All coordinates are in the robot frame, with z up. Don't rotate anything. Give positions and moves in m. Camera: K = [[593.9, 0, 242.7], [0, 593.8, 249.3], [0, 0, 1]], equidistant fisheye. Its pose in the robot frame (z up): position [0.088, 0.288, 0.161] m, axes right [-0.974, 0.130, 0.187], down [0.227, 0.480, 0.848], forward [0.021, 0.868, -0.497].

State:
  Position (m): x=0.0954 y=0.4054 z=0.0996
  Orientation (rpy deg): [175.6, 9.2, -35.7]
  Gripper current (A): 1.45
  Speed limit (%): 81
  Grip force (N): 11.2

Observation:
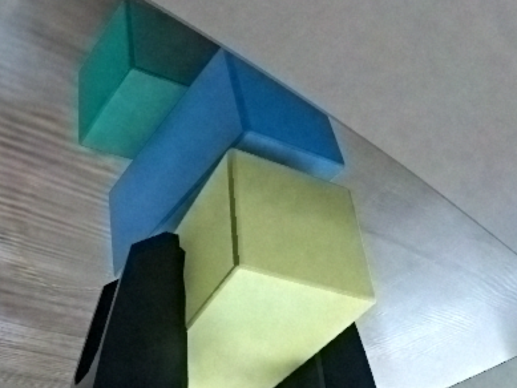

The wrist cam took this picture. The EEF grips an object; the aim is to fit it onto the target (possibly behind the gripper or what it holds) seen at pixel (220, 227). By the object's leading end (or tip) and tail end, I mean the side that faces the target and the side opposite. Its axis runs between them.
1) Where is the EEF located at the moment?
x=0.0954 y=0.4054 z=0.0996

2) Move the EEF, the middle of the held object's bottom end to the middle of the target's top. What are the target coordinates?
x=0.0951 y=0.4058 z=0.0919

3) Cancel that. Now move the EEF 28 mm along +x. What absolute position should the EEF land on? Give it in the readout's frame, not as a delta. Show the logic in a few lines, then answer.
Now at x=0.0954 y=0.4054 z=0.0996
Move by x=0.0280 y=0.0000 z=0.0000
x: 0.0954 + 0.0280 = 0.1234
y: 0.4054 + 0.0000 = 0.4054
z: 0.0996 + 0.0000 = 0.0996
Answer: x=0.1234 y=0.4054 z=0.0996
